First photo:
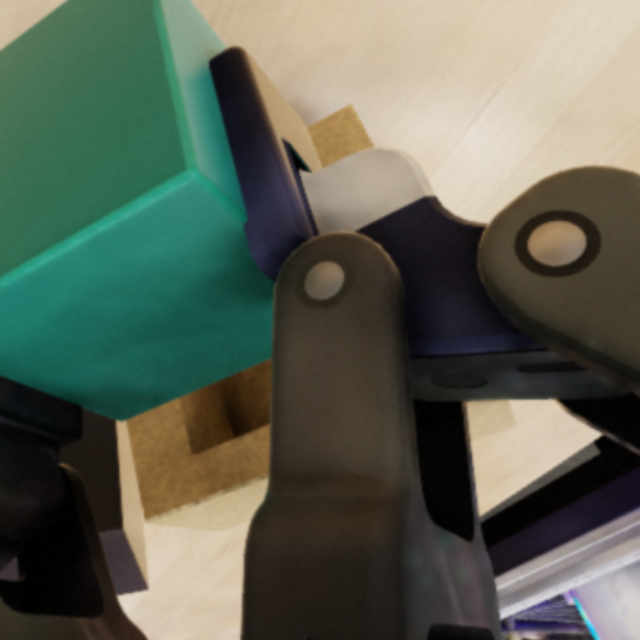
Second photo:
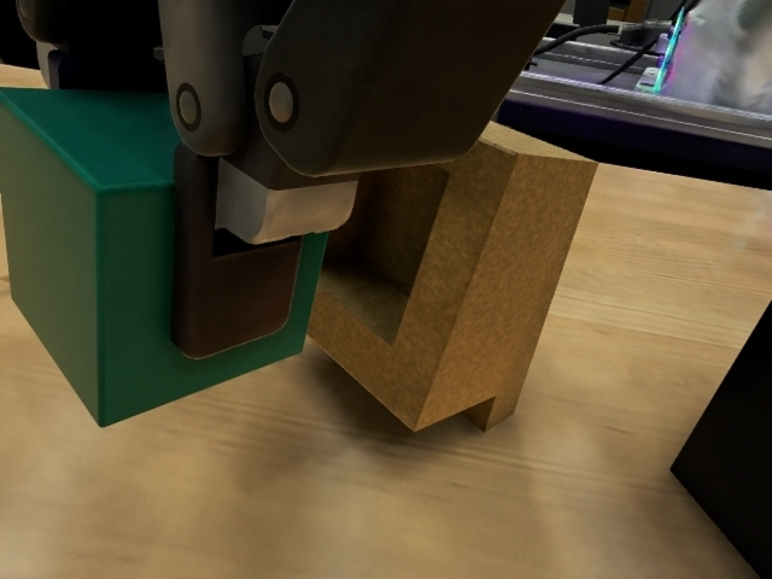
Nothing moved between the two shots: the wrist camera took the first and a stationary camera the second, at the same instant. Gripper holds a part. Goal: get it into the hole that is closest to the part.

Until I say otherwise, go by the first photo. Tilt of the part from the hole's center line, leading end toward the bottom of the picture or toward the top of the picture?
Down
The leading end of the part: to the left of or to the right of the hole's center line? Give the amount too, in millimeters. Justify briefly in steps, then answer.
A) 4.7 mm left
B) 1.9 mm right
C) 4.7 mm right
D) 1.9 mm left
Leading end at (206, 266), hole at (258, 313)
Gap along the axis ≈ 29.4 mm
Pushed straight in, it lands at (266, 316)
Its miss has a component of 8.1 px to the right
Scale that way ≈ 4.3 px/mm
Offset = 8.1 / 4.3 = 1.9 mm
Final answer: B
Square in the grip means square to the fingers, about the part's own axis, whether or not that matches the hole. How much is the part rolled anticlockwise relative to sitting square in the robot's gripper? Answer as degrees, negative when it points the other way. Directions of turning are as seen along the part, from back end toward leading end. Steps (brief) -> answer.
Across its leading end, its midline runs from (110, 313) to (316, 211)
Square in the fingers, that would run from (110, 314) to (315, 210)
So it's rolled about 1° clockwise
Final answer: -1
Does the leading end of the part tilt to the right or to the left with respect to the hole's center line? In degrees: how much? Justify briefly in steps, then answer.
Leading end at (206, 266)
30 mm back along its center line: (101, 183)
If it were straight, that would be at (114, 188)
The difference has a component of 15.1 px to the left
At about 5.93 px/mm, that's 15.1 / 5.93 = 2.5 mm
Its back end leans asin(2.5 / 30) = 5° that way, so its leading end points to the right
Final answer: 5° right
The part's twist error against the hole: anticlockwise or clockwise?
The twist error is clockwise.
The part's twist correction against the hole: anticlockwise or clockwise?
The twist correction is anticlockwise.
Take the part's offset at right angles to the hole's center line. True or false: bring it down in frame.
False
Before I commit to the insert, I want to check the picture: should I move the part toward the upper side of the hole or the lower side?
Move it toward the upper side in the picture.
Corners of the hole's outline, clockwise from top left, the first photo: (148, 270), (318, 183), (402, 371), (192, 455)
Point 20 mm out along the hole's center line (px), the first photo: (219, 281)
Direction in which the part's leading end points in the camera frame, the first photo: [0.53, 0.43, 0.73]
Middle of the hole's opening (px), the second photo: (358, 227)
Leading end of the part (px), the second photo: (260, 223)
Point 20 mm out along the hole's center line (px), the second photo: (296, 230)
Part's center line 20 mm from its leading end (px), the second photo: (178, 236)
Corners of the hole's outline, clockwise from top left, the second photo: (325, 112), (450, 173), (392, 348), (291, 266)
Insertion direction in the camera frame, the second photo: [0.70, -0.11, 0.70]
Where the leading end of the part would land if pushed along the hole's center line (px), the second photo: (355, 220)
